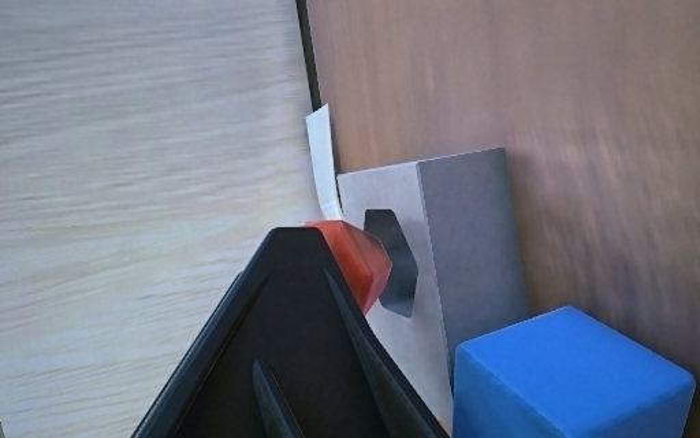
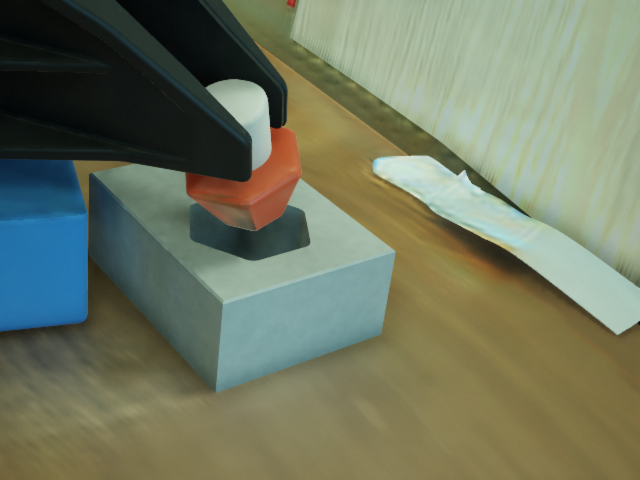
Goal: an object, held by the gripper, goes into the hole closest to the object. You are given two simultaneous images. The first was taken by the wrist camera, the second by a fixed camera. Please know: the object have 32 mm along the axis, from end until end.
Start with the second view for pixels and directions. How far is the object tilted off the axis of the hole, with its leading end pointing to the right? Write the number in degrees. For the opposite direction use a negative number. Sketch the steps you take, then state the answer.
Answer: Leading end at x=253, y=208
30 mm back along its center line: x=229, y=110
If it were straight, that would be at x=264, y=90
The difference has a component of 33.0 px to the left
At about 4.62 px/mm, that's 33.0 / 4.62 = 7.1 mm
Its tail end leans asin(7.1 / 30) = 14° that way, so its leading end points to the right
Answer: 14
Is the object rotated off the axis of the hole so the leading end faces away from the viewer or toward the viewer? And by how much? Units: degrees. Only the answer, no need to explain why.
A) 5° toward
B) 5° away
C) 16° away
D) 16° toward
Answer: C
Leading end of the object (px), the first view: x=370, y=263
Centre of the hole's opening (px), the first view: x=387, y=261
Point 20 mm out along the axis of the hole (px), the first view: x=316, y=279
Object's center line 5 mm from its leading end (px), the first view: x=357, y=266
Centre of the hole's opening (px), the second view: x=249, y=224
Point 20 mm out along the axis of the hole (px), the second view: x=256, y=149
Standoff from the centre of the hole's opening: 4.6 mm
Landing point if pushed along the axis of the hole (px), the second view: x=251, y=225
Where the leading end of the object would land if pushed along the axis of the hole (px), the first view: x=386, y=259
